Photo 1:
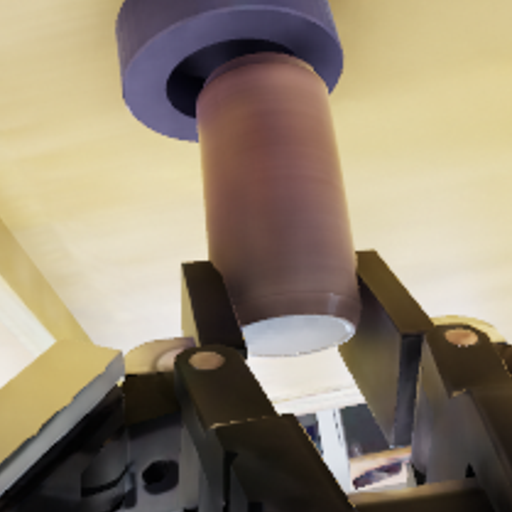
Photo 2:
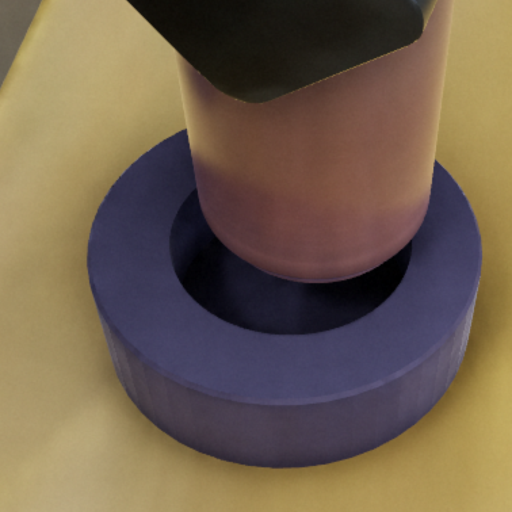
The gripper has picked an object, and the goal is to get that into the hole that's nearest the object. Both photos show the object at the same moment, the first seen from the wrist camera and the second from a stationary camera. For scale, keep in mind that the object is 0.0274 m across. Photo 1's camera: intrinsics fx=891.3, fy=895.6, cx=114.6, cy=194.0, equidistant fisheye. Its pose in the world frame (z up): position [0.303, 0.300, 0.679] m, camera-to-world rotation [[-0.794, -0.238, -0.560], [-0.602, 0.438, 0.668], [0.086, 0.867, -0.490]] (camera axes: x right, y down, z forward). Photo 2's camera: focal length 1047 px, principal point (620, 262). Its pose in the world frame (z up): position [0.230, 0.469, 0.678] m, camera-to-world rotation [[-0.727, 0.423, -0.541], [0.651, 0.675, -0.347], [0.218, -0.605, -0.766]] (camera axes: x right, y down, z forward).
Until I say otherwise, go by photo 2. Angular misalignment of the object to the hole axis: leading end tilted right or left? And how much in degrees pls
right, 0.4°

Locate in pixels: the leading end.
(317, 204)

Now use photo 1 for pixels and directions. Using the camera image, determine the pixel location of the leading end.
(260, 87)

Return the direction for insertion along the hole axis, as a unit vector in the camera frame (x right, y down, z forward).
[-0.09, -0.87, 0.49]

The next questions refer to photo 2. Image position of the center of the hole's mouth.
(294, 238)

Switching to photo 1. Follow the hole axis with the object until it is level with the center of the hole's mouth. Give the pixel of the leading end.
(259, 83)

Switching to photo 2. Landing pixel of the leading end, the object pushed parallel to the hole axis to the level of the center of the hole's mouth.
(317, 209)

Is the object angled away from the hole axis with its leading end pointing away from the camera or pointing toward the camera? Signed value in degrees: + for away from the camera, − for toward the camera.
3.7

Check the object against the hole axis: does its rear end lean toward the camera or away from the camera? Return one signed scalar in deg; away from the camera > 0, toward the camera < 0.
-3.7

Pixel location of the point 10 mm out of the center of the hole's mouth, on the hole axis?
(292, 184)

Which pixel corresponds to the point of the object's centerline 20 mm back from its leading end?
(315, 96)

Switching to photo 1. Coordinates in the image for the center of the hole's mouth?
(234, 82)

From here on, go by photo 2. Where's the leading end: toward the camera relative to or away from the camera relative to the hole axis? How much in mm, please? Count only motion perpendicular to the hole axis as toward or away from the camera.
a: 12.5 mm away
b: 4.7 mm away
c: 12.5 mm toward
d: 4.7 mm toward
b

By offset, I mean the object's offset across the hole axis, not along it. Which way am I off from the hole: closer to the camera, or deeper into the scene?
Deeper into the scene.

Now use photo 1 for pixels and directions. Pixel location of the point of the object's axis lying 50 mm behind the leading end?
(288, 316)

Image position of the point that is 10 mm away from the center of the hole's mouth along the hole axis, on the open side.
(242, 122)
